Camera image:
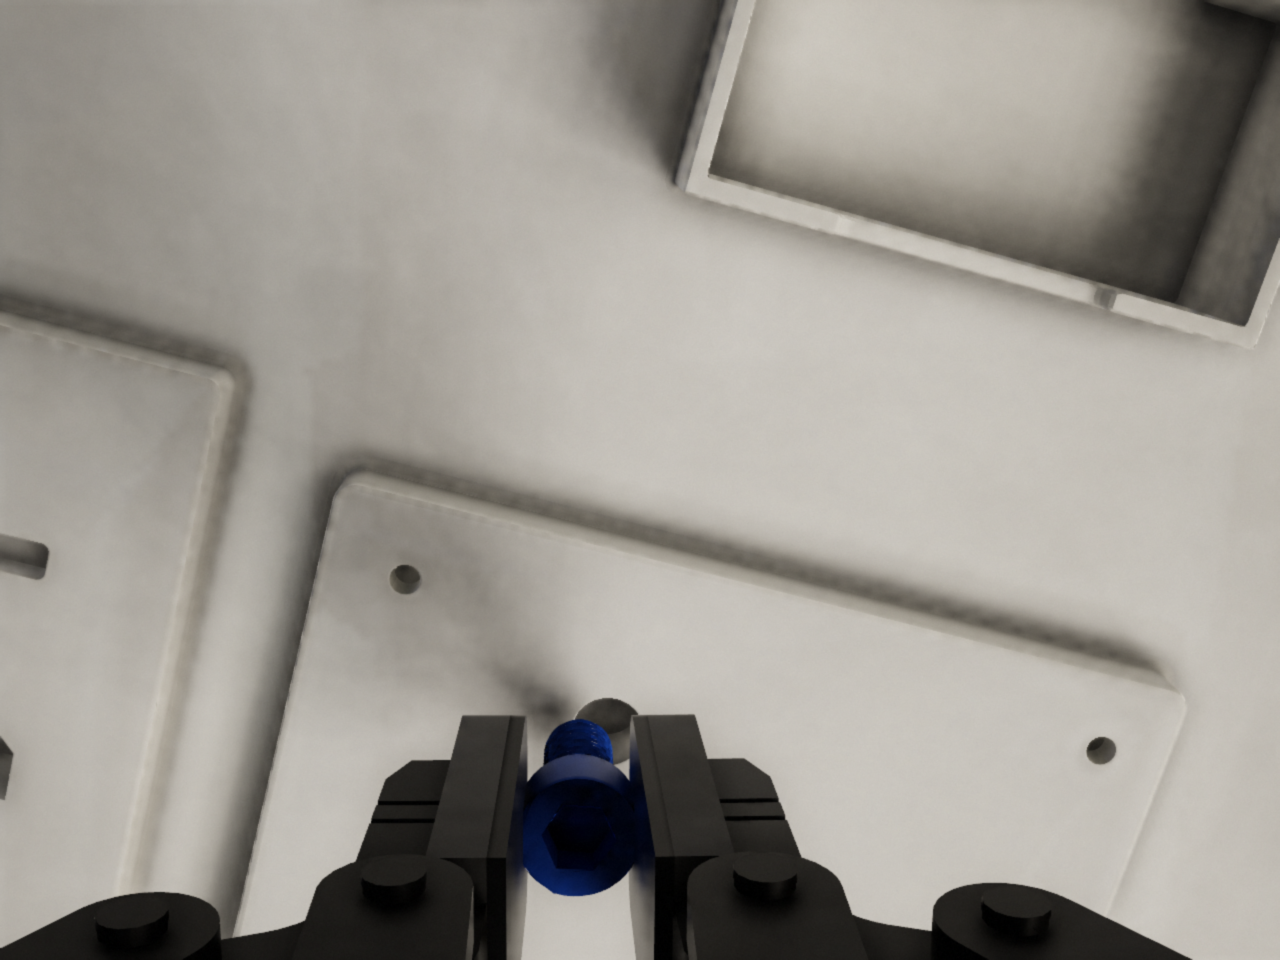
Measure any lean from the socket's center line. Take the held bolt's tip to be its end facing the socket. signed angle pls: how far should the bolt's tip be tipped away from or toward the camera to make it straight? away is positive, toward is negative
-7°
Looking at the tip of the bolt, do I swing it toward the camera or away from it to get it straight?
Toward
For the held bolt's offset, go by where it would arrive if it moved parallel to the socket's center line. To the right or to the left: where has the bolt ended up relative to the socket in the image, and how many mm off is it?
To the left, 4 mm
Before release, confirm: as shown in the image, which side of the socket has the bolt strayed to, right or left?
Left
